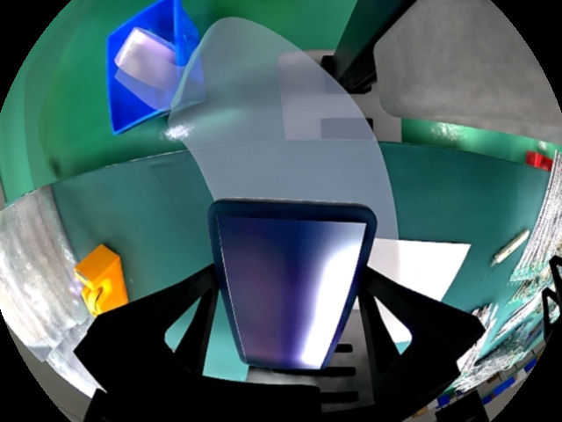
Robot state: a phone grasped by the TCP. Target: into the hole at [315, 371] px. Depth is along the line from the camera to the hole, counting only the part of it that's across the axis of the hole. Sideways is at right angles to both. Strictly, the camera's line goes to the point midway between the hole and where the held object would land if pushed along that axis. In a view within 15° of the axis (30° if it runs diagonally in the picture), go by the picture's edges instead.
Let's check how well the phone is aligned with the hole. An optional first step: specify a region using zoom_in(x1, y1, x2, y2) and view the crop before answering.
zoom_in(120, 112, 430, 422)
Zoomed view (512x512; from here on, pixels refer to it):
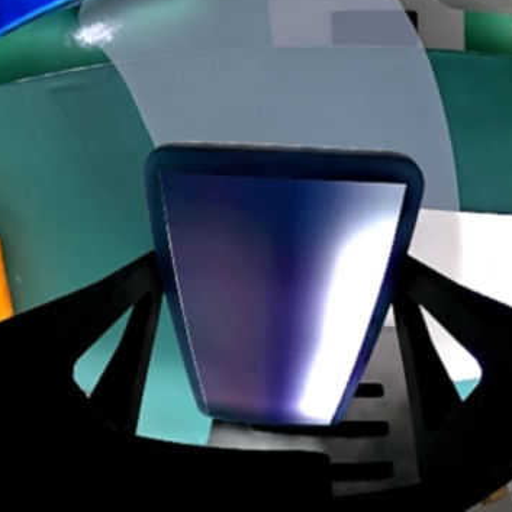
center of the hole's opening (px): (322, 428)
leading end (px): (269, 419)
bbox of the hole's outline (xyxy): [251, 414, 389, 437]
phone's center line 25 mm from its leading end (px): (270, 403)
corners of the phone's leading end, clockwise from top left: (209, 407), (330, 416), (331, 427), (207, 418)
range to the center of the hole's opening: 22.6 cm
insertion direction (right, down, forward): [-0.10, 0.91, 0.39]
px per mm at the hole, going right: 1.6
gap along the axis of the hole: 4.0 mm
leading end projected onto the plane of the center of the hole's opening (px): (268, 422)
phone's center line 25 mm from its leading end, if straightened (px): (274, 402)
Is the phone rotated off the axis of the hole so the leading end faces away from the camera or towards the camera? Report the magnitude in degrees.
3° away
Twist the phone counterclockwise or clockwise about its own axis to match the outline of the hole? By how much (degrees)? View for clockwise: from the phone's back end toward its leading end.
1° clockwise
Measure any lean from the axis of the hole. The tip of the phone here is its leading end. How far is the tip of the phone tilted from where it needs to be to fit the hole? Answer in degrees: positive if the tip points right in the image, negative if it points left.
+4°
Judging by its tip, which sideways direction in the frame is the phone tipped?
Right
